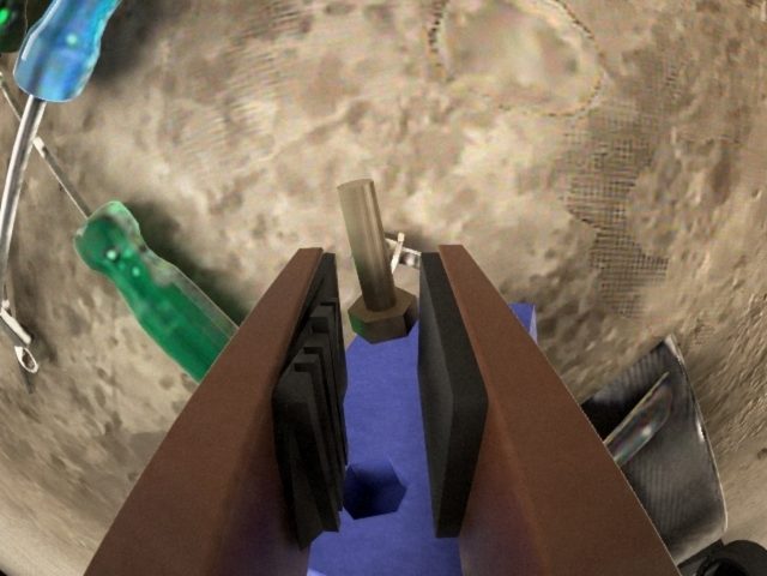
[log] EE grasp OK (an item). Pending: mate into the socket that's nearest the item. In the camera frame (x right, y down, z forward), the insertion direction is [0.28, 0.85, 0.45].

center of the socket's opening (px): (371, 486)
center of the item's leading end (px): (386, 324)
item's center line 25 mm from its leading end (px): (355, 189)
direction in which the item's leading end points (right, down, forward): [0.19, 0.87, 0.46]
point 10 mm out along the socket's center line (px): (357, 462)
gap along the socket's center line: 35.3 mm
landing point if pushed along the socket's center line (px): (427, 443)
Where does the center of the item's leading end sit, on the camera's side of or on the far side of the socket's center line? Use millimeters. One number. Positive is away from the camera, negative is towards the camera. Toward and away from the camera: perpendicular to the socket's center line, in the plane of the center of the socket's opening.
5.3
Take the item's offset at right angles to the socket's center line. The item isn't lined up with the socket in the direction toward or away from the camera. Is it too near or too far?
Too far
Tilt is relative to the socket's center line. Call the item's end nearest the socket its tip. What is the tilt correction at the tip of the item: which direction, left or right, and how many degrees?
Right, 5°
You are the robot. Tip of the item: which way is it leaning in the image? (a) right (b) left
b
